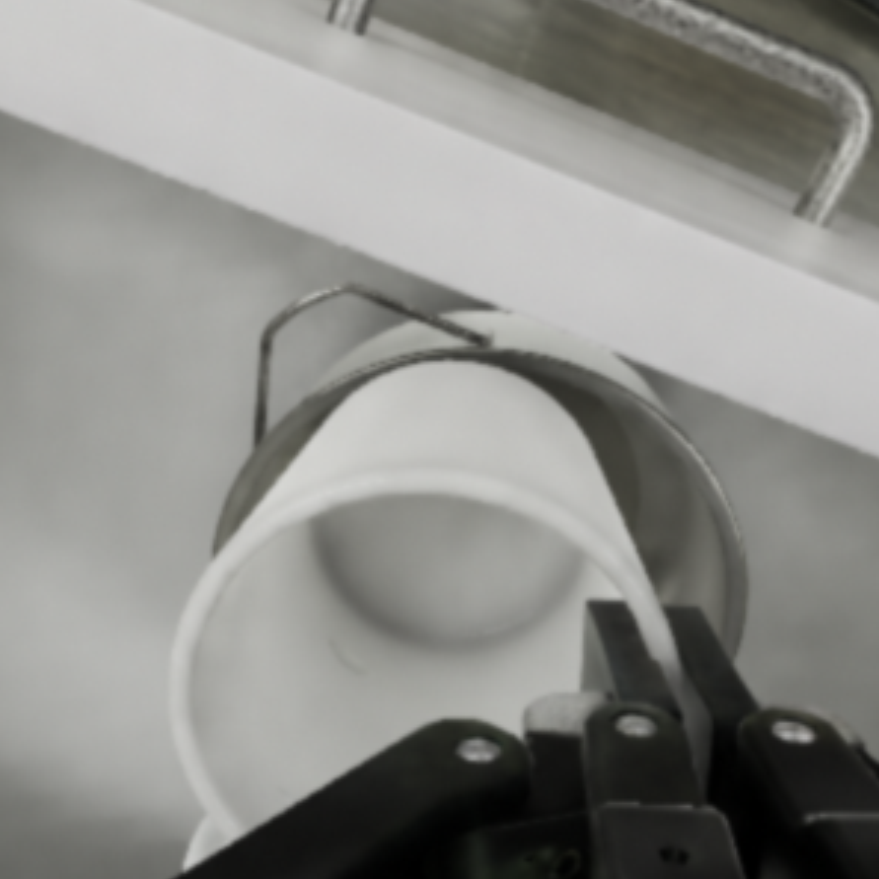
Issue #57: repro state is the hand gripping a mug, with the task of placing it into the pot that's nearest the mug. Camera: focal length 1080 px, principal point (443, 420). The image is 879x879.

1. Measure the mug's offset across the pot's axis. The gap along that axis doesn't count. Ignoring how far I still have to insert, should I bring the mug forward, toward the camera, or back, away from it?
I should bring it back.
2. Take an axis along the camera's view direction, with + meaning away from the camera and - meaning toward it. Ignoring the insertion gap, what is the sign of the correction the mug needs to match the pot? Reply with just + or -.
+
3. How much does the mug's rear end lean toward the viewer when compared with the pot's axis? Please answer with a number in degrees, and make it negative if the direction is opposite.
5
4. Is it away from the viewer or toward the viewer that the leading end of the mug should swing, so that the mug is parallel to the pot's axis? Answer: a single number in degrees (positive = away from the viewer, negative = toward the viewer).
-5
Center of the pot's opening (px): (475, 605)
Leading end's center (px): (451, 508)
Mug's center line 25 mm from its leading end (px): (444, 553)
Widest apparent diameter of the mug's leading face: 304 px
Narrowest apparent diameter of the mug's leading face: 284 px
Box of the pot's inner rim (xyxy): [229, 369, 728, 807]
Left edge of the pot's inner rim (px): (226, 584)
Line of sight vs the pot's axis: 31 degrees
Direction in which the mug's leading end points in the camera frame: [0.05, -0.27, 0.96]
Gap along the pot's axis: 5.1 mm
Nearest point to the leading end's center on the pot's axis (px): (474, 617)
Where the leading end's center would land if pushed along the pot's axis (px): (452, 498)
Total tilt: 5 degrees
